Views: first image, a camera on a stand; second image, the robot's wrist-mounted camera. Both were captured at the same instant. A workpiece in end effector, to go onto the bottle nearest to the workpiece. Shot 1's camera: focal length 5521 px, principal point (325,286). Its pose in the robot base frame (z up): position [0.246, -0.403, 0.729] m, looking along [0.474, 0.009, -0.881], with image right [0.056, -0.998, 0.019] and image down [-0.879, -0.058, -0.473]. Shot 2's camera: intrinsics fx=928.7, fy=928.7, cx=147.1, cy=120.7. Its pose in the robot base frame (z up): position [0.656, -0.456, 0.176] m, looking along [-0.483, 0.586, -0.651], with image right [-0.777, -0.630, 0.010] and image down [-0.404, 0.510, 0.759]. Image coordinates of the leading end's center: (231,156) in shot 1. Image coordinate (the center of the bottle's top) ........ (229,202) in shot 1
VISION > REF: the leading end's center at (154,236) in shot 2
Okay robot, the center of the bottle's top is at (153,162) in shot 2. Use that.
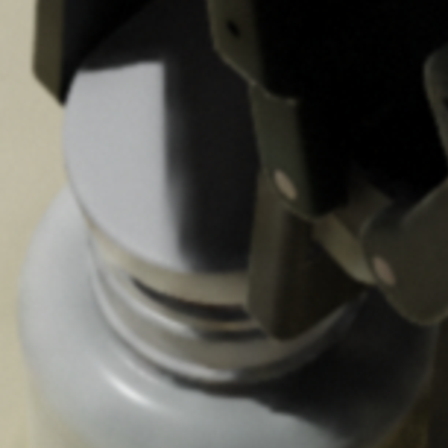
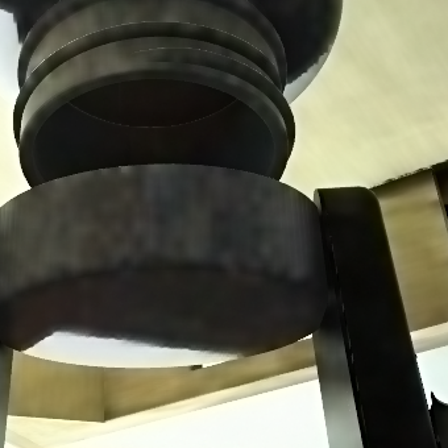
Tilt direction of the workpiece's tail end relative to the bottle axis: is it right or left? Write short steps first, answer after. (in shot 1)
Leading end at (231,156)
10 mm back along its center line: (219,127)
If it were straight, that would be at (231,117)
The difference has a component of 12.1 px left
At about 7.9 px/mm, that's 12.1 / 7.9 = 1.5 mm
Its tail end leans asin(1.5 / 10) = 9° that way, so its leading end points right
Answer: left

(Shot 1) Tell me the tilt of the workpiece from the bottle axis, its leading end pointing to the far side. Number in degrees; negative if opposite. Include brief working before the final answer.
Leading end at (231,156)
10 mm back along its center line: (219,127)
If it were straight, that would be at (231,117)
The difference has a component of 9.5 px to the near side
At about 6.85 px/mm, that's 9.5 / 6.85 = 1.4 mm
Its tail end leans asin(1.4 / 10) = 8° that way, so its leading end points to the far side
Answer: +8

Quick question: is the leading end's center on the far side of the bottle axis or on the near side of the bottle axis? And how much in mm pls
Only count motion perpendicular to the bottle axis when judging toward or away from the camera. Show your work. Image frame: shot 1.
Shot 1: leading end at (231,156), bottle at (229,202)
Shot 2: leading end at (154,236), bottle at (153,162)
Let g be the gap along the axis, d the offset away from shot 1's camera, and s the offset to the right in shot 1
s ≈ 0.2 mm
In shot 1 it looks 5.9 mm out along the axis: 0.49 g + 0.87 d = 5.9
In shot 2 it looks 9.0 mm out along the axis: 0.79 g - 0.37 d - 0.49 s = 9.0
Solving: g = 11.6 mm, d = 0.2 mm
Answer: far side, 0.2 mm

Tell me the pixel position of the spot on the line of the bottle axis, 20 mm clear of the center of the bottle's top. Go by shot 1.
(229,125)

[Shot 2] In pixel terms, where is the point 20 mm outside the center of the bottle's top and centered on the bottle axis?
(156,298)

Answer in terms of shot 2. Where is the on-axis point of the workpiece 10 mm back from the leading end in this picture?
(157,317)

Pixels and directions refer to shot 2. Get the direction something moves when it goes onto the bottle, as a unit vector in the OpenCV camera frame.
[-0.01, -0.76, 0.65]

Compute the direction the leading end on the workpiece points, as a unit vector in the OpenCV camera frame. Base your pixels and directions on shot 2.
[-0.03, -0.88, 0.48]

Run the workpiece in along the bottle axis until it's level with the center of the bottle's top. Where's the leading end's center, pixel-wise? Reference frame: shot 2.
(153,161)

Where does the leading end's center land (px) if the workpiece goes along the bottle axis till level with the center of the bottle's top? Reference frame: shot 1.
(230,200)

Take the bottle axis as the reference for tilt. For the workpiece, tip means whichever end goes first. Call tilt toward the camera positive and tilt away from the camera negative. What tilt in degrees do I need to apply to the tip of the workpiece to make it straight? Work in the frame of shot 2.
-12°

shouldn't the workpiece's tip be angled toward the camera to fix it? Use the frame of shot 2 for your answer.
no

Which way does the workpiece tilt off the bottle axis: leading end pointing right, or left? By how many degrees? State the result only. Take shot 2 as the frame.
left, 1°

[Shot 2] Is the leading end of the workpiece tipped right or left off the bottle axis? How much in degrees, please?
left, 1°
